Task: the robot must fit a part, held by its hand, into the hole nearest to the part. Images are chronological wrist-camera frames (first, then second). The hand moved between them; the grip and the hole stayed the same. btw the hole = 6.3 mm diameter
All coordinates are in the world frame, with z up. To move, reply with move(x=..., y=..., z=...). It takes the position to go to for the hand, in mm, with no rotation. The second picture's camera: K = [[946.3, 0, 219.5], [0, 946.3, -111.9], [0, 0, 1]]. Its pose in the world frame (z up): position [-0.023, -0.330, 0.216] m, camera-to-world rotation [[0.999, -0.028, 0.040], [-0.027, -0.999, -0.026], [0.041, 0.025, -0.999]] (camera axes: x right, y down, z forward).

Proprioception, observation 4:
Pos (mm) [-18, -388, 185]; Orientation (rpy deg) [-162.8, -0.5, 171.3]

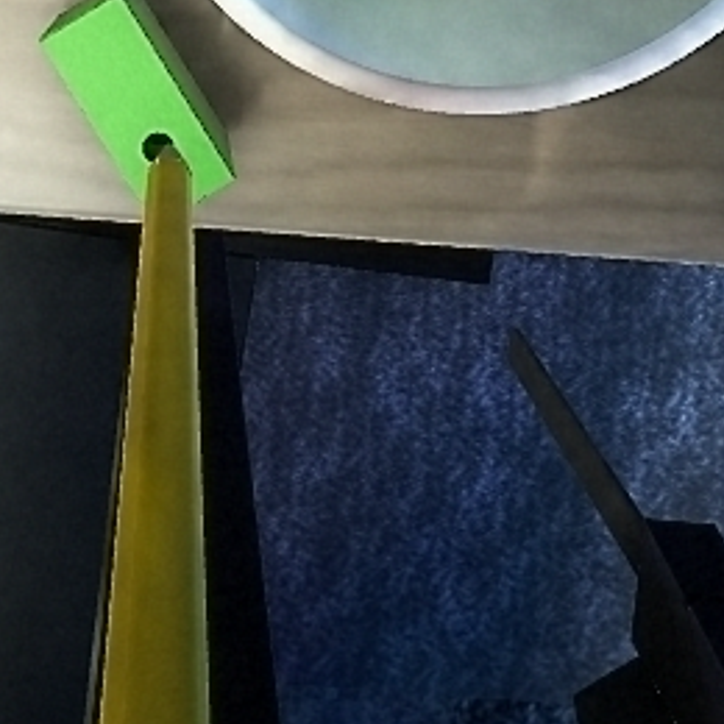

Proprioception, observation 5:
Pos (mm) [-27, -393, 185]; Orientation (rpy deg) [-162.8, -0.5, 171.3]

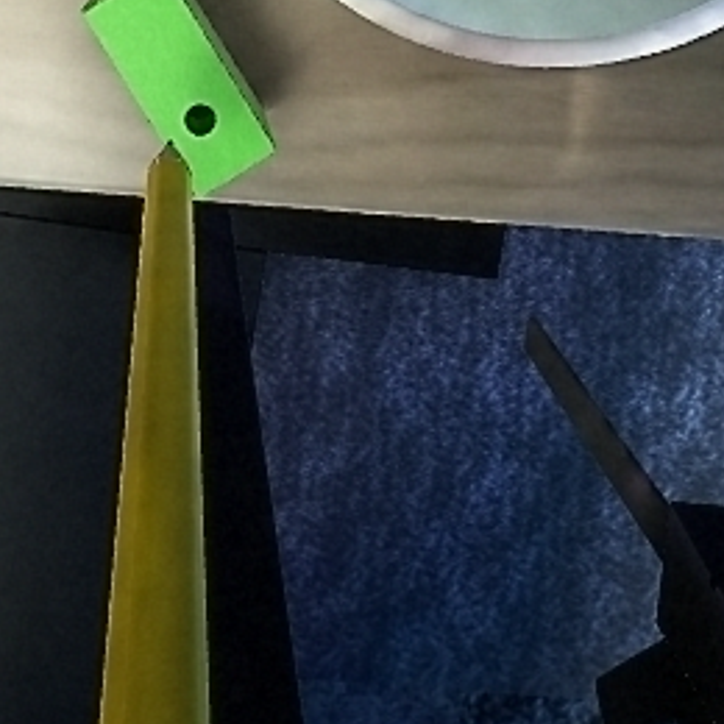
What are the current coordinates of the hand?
[-27, -393, 185]

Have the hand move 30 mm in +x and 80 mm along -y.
move(x=3, y=-473, z=185)

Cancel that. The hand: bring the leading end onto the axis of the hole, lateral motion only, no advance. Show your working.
Now at [-27, -393, 185]
Move by [6, 0, 0]
x: -27 + 6 = -21
y: -393 + 0 = -393
z: 185 + 0 = 185
So: move(x=-21, y=-393, z=185)

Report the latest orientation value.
[-162.8, -0.5, 171.3]
